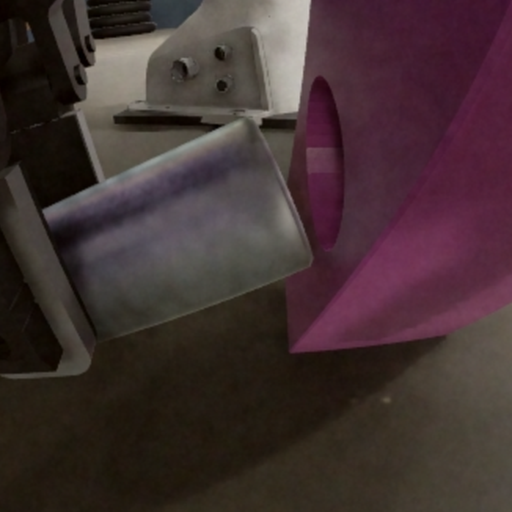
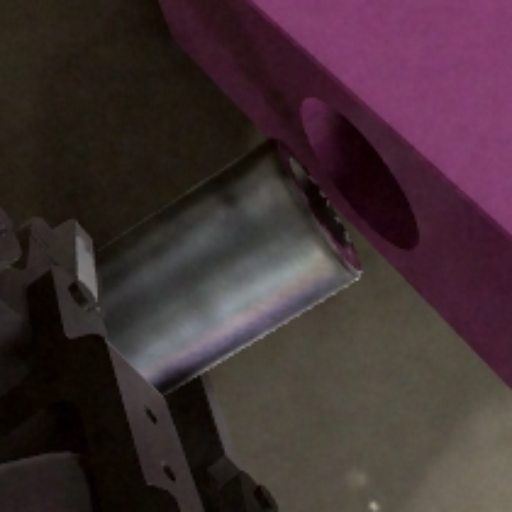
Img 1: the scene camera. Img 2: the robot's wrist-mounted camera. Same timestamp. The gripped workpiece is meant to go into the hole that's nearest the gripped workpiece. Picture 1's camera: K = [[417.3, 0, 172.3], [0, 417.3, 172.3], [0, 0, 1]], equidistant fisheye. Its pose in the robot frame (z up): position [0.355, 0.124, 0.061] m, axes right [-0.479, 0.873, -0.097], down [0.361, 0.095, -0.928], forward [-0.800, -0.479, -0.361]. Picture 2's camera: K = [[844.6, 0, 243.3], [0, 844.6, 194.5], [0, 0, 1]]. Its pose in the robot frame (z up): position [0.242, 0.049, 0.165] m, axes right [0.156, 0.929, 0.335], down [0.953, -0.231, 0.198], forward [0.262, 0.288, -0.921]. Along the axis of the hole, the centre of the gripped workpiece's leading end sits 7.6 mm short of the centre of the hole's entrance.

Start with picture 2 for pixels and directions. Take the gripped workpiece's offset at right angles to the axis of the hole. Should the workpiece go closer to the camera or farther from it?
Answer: Closer

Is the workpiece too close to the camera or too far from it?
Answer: Too far

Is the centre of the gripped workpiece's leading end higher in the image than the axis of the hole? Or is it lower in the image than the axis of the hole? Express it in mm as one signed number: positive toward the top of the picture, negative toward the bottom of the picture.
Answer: -0.3

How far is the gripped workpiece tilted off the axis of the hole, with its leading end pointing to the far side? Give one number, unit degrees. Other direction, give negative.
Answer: -21

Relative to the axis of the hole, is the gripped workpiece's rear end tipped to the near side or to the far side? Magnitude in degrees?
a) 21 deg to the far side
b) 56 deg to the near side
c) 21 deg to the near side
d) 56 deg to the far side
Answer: a

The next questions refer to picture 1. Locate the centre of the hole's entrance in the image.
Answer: (321, 163)

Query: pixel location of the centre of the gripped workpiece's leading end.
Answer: (283, 188)

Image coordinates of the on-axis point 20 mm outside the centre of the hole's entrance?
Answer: (216, 168)

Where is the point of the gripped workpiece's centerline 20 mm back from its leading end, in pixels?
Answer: (186, 230)

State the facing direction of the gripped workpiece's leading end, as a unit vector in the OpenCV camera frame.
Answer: [0.90, -0.40, -0.18]

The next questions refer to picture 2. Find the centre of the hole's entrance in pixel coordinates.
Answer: (357, 175)

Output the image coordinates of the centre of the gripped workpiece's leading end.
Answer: (319, 204)

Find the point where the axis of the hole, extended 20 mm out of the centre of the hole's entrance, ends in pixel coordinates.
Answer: (267, 240)

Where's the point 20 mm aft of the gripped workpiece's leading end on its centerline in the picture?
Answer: (229, 261)

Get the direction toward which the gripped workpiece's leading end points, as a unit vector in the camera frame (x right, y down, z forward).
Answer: [0.83, -0.53, -0.20]

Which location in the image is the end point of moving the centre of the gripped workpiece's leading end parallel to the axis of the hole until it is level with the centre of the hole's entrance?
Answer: (352, 180)

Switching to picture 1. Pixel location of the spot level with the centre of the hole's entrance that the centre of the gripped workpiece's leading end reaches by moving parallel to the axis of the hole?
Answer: (323, 186)

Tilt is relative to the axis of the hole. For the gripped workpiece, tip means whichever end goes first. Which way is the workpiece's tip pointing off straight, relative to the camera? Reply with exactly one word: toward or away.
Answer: toward
